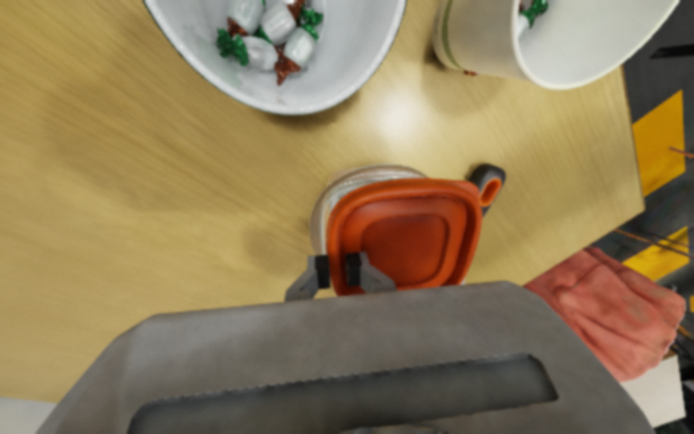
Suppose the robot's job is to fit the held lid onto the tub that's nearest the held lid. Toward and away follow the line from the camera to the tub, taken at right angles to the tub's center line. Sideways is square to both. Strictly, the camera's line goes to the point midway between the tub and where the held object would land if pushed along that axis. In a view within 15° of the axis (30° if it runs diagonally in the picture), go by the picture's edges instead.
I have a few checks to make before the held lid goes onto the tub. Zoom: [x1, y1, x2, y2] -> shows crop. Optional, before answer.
[230, 110, 540, 420]
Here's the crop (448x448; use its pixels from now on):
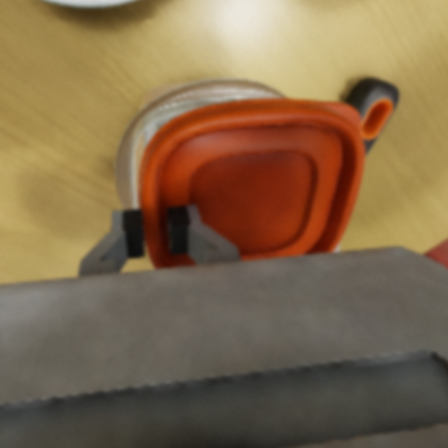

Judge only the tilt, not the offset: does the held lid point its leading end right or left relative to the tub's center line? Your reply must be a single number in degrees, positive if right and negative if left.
0

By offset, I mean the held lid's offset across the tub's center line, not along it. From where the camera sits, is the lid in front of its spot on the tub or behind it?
in front

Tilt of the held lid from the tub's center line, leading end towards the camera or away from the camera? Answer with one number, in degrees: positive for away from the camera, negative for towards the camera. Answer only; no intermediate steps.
4

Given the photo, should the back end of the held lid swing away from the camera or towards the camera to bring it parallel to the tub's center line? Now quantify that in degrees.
away, 4°

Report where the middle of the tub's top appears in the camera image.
(218, 185)

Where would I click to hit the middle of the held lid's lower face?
(249, 197)

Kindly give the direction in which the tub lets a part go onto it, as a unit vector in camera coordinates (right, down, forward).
[-0.15, -0.52, 0.84]

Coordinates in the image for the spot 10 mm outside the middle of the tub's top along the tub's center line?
(223, 195)

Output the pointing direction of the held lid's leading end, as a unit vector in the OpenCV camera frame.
[-0.11, -0.48, 0.87]

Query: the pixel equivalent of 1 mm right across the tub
1.6

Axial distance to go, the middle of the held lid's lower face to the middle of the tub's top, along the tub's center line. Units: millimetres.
25.6 mm

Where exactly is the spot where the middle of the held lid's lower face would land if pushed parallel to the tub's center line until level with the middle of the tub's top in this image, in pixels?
(234, 170)

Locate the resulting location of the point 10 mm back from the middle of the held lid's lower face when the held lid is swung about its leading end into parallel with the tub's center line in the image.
(256, 209)

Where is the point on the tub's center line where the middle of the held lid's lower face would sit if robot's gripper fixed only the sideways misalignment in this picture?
(231, 212)
